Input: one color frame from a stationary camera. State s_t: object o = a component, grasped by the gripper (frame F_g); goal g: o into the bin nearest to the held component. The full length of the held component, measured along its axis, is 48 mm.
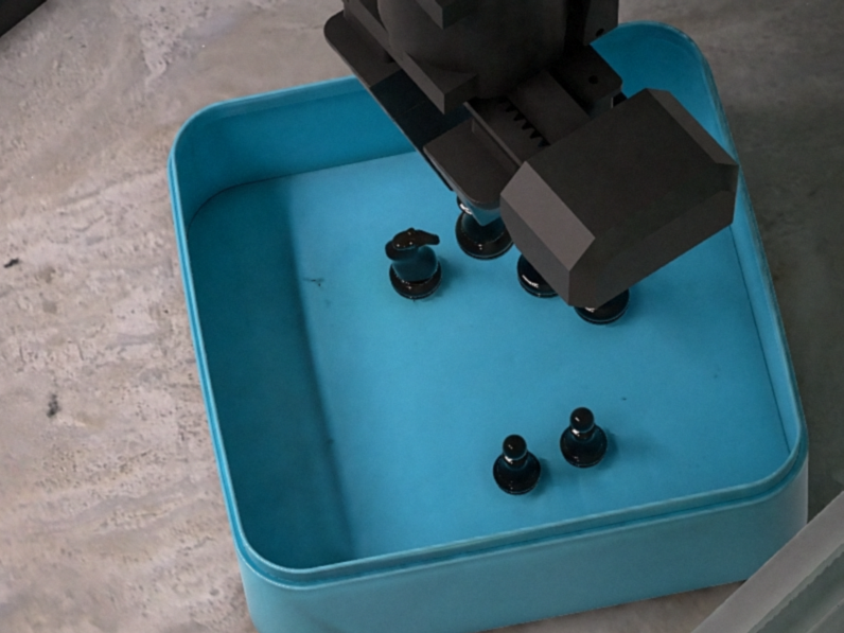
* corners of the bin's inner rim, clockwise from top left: [161, 114], [692, 11], [815, 470], [246, 581]

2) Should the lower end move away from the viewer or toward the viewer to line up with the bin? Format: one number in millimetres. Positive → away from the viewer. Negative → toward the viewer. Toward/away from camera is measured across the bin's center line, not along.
-16.9

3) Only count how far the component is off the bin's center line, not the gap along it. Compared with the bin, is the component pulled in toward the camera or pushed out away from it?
Pushed out
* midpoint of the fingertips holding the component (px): [473, 198]
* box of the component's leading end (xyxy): [456, 207, 517, 261]

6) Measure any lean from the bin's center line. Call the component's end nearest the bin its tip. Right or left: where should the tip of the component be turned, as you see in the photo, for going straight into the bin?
left
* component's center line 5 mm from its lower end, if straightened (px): [486, 226]
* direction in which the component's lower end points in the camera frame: [0.17, 0.43, 0.88]

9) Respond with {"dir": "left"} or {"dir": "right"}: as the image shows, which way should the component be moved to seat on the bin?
{"dir": "left"}

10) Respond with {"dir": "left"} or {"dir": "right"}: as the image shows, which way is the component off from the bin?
{"dir": "right"}
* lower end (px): [487, 234]
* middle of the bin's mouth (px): [477, 286]
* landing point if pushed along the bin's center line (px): [487, 240]
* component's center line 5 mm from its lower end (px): [485, 227]
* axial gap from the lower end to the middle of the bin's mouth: 3.5 mm
